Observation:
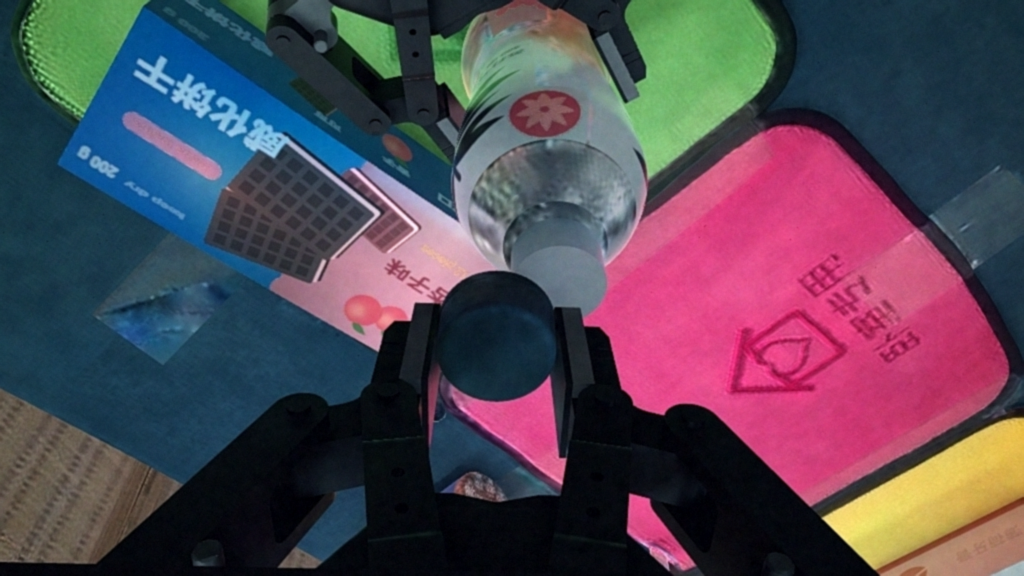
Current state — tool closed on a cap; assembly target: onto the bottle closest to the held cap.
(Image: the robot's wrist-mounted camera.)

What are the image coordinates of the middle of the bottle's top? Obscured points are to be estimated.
(559, 286)

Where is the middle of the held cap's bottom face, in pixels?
(497, 320)

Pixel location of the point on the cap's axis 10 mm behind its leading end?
(496, 340)

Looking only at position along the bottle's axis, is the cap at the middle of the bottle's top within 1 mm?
no

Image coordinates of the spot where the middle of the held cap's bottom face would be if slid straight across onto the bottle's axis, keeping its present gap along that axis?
(561, 306)

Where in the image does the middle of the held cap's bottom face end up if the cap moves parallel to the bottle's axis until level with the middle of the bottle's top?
(497, 300)

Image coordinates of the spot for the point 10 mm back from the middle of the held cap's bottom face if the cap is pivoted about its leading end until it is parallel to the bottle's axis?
(496, 343)

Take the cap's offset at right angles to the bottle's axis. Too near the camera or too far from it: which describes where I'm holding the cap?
Too far from it.

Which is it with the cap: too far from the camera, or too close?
Too far from the camera, 4 mm.

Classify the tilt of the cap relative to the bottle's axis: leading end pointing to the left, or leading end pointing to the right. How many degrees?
0°

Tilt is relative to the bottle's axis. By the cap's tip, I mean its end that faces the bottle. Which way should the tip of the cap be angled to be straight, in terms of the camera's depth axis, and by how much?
Toward the camera, 5°

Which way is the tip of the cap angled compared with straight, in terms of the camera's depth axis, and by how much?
Away from the camera, 5°
